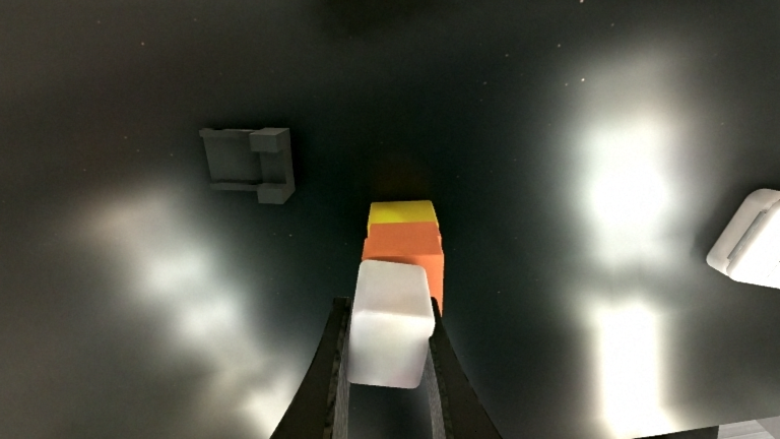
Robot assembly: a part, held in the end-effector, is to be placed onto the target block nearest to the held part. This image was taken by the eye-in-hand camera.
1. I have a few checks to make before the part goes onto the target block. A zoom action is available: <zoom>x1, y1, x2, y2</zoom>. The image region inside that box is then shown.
<zoom>300, 210, 480, 390</zoom>
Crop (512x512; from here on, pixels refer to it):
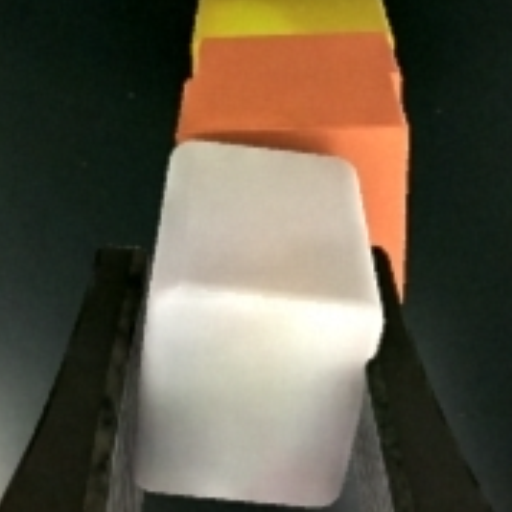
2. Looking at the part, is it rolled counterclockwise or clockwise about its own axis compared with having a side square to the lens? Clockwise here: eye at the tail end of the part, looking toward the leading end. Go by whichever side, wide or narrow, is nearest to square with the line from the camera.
clockwise
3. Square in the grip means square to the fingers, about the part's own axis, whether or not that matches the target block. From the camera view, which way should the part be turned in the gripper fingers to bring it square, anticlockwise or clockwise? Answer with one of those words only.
anticlockwise
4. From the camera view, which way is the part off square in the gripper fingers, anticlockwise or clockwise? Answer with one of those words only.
clockwise
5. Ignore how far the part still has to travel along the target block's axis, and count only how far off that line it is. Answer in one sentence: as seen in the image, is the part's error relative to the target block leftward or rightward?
Its error is leftward.
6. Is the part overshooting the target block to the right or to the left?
left
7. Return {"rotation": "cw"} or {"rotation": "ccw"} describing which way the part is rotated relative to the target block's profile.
{"rotation": "cw"}
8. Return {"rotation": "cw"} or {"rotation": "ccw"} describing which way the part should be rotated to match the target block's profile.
{"rotation": "ccw"}
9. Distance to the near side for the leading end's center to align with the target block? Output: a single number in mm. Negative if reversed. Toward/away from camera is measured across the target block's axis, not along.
-0.3
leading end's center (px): (251, 239)
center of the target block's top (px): (294, 230)
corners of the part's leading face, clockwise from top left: (173, 133), (359, 155), (321, 333), (152, 315)
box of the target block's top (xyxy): [174, 123, 410, 325]
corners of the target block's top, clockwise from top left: (174, 130), (410, 123), (403, 319), (191, 325)
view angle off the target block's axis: 37°
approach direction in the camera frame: [0.01, -0.41, 0.91]
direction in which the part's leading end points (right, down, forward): [0.00, -0.41, 0.91]
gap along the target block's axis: 2.4 mm
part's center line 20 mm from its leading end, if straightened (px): (249, 337)
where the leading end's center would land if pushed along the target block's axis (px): (251, 228)
